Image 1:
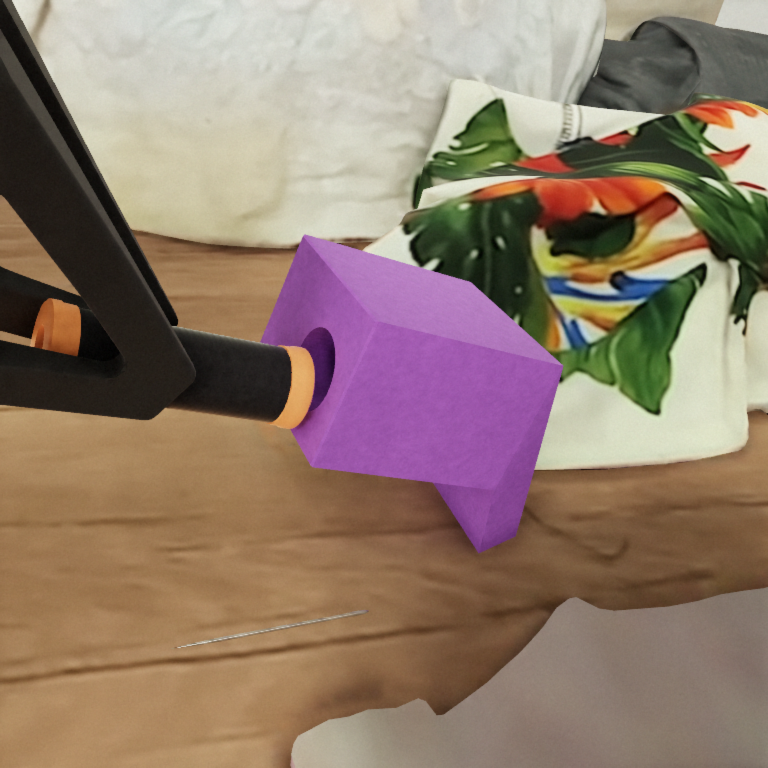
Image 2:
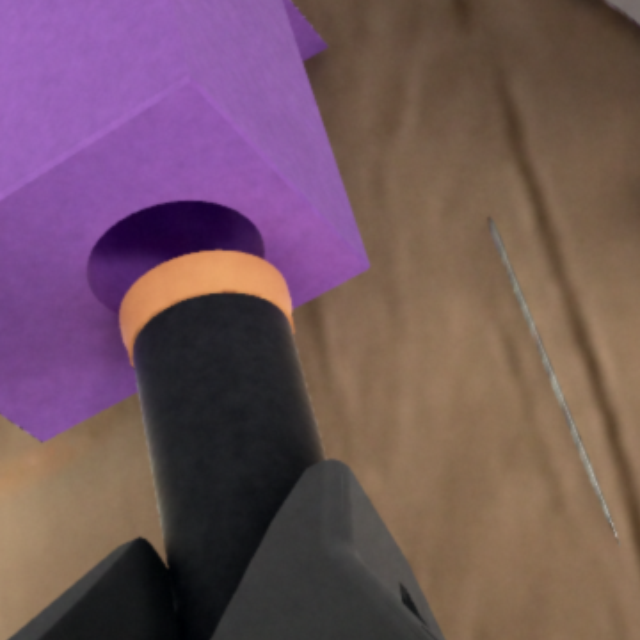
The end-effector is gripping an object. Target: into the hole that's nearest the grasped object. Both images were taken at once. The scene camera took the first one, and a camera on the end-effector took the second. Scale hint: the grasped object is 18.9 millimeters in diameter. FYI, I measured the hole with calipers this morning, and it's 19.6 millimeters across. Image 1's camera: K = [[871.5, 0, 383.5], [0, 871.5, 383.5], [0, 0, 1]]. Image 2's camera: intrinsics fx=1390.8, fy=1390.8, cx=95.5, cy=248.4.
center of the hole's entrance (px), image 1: (313, 369)
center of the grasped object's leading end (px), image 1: (296, 388)
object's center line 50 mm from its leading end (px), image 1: (75, 351)
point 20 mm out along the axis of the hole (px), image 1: (232, 353)
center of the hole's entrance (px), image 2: (175, 264)
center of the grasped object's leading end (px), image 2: (203, 304)
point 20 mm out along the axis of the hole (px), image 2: (205, 411)
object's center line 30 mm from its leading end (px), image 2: (254, 540)
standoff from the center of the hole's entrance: 1.8 mm
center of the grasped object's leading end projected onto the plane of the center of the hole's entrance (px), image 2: (200, 292)
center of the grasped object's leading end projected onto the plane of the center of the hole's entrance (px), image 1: (303, 389)
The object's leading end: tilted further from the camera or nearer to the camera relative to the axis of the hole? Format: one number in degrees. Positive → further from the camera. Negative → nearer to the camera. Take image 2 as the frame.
-1
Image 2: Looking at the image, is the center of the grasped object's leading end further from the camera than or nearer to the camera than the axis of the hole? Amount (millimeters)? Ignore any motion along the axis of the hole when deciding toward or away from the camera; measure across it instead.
further, 5.6 mm
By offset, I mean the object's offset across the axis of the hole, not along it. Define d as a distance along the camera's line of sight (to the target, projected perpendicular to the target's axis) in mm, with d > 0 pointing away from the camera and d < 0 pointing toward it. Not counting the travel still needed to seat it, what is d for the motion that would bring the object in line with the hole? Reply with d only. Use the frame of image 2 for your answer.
-5.6
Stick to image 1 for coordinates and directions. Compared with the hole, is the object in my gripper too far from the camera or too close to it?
It's too far from the camera.
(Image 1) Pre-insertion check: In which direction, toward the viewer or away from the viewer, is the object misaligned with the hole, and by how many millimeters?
Away from the viewer, 3.1 mm
